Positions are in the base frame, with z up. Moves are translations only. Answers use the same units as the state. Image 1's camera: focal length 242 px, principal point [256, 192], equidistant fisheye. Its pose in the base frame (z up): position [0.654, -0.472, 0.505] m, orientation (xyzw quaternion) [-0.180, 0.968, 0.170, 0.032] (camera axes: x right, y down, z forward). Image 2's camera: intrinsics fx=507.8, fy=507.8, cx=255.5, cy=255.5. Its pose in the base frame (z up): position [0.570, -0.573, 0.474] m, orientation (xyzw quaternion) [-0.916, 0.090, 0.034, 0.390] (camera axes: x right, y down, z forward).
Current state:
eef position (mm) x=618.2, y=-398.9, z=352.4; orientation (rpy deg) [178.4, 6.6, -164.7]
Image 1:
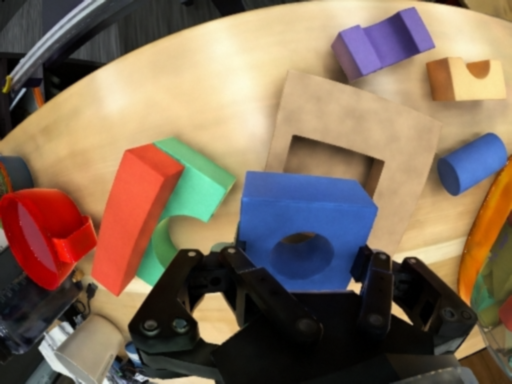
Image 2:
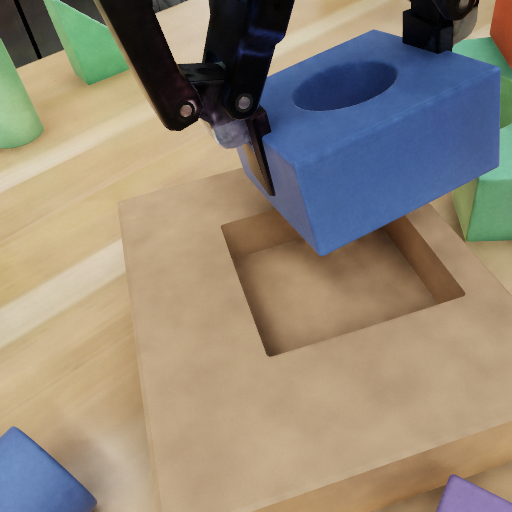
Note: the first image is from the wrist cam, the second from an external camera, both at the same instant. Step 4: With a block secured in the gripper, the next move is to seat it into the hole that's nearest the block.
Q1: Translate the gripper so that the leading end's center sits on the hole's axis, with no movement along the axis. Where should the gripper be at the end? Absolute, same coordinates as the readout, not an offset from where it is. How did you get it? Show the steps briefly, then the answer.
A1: Now at x=618.2, y=-398.9, z=352.4
Move by x=-18.1, y=-22.6, z=0.0
x: 618.2 - 18.1 = 600.1
y: -398.9 - 22.6 = -421.5
z: 352.4 + 0.0 = 352.4
Answer: x=600.1, y=-421.5, z=352.4
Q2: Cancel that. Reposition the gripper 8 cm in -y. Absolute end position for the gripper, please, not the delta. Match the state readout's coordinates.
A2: x=618.2, y=-478.9, z=352.4
